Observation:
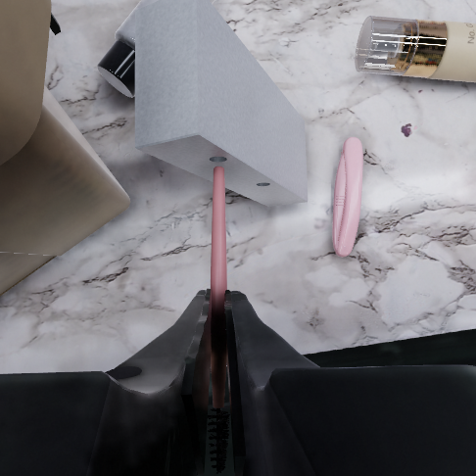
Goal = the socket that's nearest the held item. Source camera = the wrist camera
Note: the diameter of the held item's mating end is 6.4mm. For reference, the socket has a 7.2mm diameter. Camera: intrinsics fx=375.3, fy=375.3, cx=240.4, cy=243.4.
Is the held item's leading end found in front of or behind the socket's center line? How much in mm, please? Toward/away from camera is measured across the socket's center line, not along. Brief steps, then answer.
Leading end at [218, 167], socket at [218, 159]
Gap along the axis ≈ 1.5 mm
Pushed straight in, it lands at [218, 164]
Its miss has a component of 4.8 px away from the viewer
Scale that way ≈ 0.77 px/mm
Offset = 4.8 / 0.77 = 6.2 mm
So: behind, 6.2 mm
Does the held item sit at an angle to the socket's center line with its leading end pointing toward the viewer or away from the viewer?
away
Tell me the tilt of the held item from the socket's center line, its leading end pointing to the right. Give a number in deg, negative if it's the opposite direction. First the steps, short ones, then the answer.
Leading end at [218, 167]
50 mm back along its center line: [218, 286]
If it were straight, that would be at [221, 286]
The difference has a component of 2.7 px to the left
At about 2.48 px/mm, that's 2.7 / 2.48 = 1.1 mm
Its tail end leans asin(1.1 / 50) = 1° that way, so its leading end points to the right
So: 1
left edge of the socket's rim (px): [209, 159]
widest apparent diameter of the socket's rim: 18 px
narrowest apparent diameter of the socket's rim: 6 px
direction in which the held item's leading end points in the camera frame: [-0.01, -0.98, 0.18]
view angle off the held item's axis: 68°
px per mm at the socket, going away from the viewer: 0.8
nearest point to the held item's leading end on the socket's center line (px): [218, 162]
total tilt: 5°
